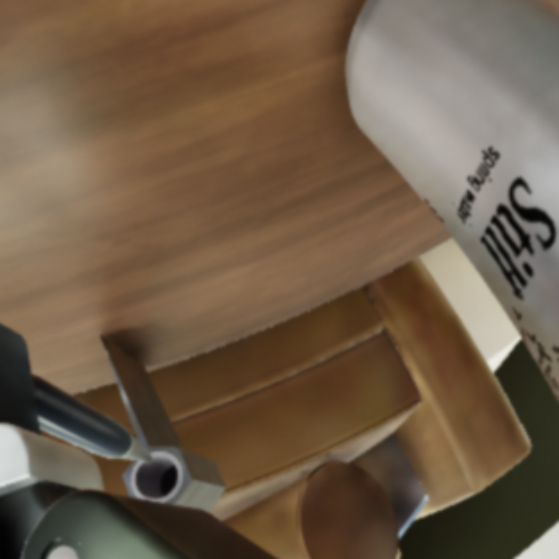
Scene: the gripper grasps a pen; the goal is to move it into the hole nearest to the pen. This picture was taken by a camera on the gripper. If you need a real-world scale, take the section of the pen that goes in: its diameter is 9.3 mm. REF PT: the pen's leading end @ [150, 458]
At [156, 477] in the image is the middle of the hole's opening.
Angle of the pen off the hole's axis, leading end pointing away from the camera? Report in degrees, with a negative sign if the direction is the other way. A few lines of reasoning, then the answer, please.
Leading end at [150, 458]
30 mm back along its center line: [88, 428]
If it were straight, that would be at [103, 442]
The difference has a component of 20.7 px away from the camera
At about 3.69 px/mm, that's 20.7 / 3.69 = 5.6 mm
Its rear end leans asin(5.6 / 30) = 11° that way, so its leading end points toward the camera
Final answer: -11

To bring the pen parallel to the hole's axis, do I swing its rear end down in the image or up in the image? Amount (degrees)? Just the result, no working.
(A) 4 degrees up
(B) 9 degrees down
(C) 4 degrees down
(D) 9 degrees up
C
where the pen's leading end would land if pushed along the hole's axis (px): [158, 460]
